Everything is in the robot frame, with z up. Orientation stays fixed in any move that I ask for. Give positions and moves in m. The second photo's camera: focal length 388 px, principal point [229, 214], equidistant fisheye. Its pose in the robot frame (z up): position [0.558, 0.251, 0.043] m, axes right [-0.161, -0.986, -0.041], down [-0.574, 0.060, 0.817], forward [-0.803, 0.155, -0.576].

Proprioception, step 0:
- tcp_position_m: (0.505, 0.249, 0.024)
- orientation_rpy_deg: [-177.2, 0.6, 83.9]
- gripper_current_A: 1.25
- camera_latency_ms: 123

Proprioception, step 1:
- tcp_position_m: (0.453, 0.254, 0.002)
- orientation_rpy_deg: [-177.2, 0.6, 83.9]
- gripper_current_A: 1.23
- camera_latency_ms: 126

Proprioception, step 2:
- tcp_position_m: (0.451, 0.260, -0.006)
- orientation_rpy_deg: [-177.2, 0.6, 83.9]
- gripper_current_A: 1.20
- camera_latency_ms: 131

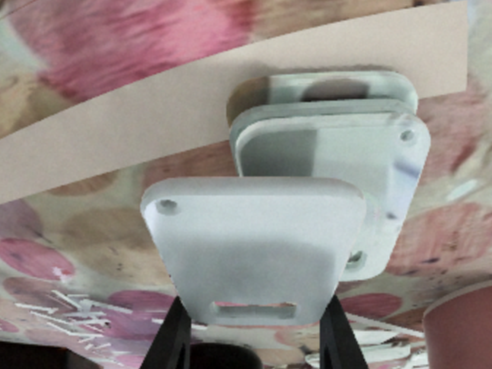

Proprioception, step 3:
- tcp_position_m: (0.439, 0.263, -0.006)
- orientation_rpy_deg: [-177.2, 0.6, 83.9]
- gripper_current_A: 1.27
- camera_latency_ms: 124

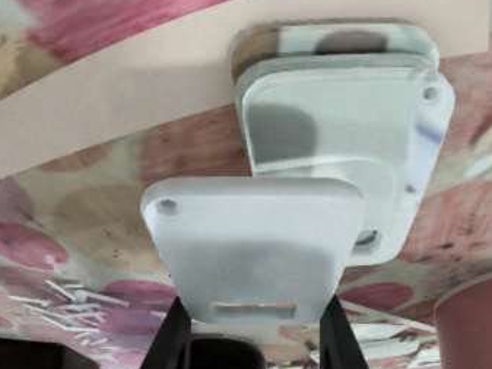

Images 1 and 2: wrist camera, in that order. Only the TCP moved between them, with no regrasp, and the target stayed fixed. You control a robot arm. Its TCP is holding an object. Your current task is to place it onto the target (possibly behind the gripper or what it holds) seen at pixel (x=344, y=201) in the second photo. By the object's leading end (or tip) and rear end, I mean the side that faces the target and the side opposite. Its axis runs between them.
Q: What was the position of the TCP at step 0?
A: (0.505, 0.249, 0.024)

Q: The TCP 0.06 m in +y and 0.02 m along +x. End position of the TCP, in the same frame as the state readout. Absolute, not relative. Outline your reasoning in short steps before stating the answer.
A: Now at (0.439, 0.263, -0.006)
Move by (0.020, 0.060, 0.000)
x: 0.439 + 0.020 = 0.459
y: 0.263 + 0.060 = 0.323
z: -0.006 + 0.000 = -0.006
Answer: (0.459, 0.323, -0.006)
